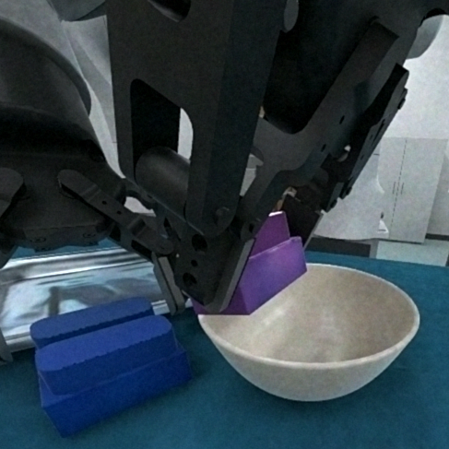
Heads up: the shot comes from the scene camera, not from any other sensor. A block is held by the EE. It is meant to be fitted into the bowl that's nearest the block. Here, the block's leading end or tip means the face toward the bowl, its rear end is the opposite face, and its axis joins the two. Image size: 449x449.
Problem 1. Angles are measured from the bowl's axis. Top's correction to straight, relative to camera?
7° toward the camera.

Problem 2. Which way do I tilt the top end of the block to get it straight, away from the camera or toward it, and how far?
Toward the camera, 7 degrees

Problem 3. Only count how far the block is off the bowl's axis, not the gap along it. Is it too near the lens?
Yes

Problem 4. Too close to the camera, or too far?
Too close.

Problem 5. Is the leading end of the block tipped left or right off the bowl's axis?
Right

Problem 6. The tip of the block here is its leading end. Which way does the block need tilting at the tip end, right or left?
Left
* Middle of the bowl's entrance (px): (311, 297)
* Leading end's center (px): (259, 290)
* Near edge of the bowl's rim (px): (323, 362)
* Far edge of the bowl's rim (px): (304, 264)
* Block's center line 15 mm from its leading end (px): (252, 263)
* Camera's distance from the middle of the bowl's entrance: 15.2 cm
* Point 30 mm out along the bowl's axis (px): (313, 244)
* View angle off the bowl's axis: 64°
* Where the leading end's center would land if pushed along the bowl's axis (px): (260, 301)
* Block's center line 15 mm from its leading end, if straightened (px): (258, 263)
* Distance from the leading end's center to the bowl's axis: 28.4 mm
